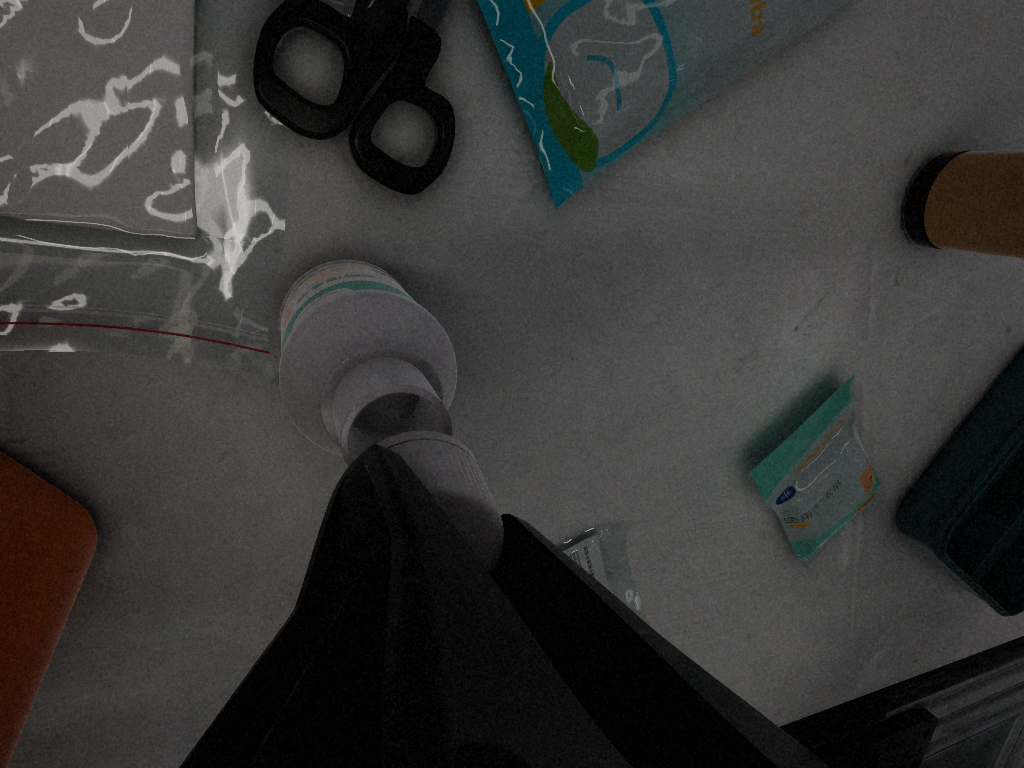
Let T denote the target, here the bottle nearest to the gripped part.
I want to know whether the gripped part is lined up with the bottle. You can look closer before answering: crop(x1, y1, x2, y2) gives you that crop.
crop(210, 280, 540, 610)
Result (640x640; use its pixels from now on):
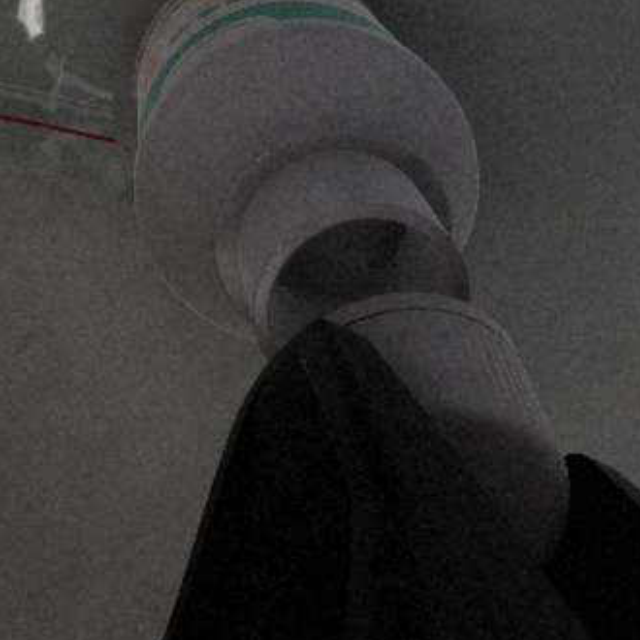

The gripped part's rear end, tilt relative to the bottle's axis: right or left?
left

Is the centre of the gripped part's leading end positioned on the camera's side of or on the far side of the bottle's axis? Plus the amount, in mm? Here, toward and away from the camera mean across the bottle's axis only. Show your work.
Leading end at (396, 405), bottle at (365, 305)
Gap along the axis ≈ 2.7 mm
Pushed straight on, it lands at (391, 393)
Its miss has a component of 90.4 px away from the camera
Scale that way ≈ 8.15 px/mm
Offset = 90.4 / 8.15 = 11.1 mm
Answer: 11.1 mm to the far side

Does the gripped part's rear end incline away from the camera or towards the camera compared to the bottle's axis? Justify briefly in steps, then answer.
If it were straight, the gripped part would be seen about 32° from end-on
It's seen about 37° from end-on
Its rear end leans 37 - 32 = 5° away from the camera, so its leading end points towards the camera
Answer: away

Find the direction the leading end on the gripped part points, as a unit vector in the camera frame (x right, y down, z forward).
[-0.31, -0.43, 0.85]

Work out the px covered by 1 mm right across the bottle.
9.7
